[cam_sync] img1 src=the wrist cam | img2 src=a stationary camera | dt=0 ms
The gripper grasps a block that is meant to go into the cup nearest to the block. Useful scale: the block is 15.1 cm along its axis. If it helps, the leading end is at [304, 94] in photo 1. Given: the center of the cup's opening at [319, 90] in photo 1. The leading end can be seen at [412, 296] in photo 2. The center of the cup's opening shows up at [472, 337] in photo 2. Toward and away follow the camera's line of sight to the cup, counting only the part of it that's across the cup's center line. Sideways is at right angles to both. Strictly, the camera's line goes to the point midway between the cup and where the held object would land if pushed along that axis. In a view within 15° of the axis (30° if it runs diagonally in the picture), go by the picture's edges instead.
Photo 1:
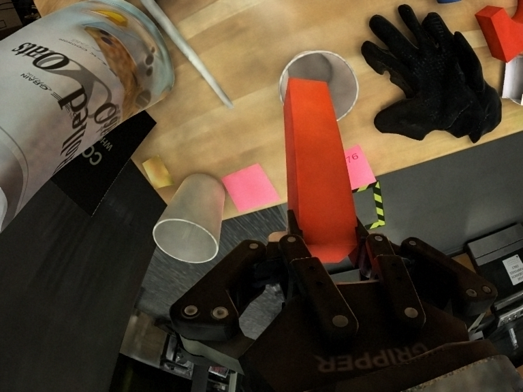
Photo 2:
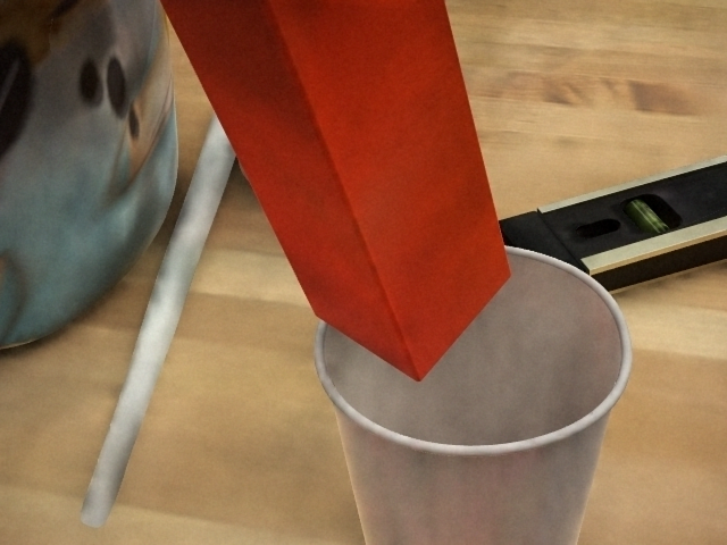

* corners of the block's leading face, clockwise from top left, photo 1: [288, 77], [326, 81], [317, 111], [283, 107]
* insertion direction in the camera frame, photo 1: [0.07, -0.64, 0.76]
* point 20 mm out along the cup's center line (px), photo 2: [472, 274]
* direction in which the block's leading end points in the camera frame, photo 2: [0.23, 0.55, 0.81]
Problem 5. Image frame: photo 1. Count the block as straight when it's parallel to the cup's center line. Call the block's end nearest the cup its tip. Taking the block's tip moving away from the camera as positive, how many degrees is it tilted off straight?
-19.4°
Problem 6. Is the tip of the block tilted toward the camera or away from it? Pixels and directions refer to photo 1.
toward
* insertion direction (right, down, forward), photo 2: [0.05, 0.78, 0.62]
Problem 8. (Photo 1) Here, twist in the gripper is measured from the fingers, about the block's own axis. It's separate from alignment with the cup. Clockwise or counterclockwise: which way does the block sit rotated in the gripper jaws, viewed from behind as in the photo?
Clockwise
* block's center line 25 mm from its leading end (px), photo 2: [391, 239]
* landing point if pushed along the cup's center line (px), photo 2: [413, 321]
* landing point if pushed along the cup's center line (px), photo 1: [303, 92]
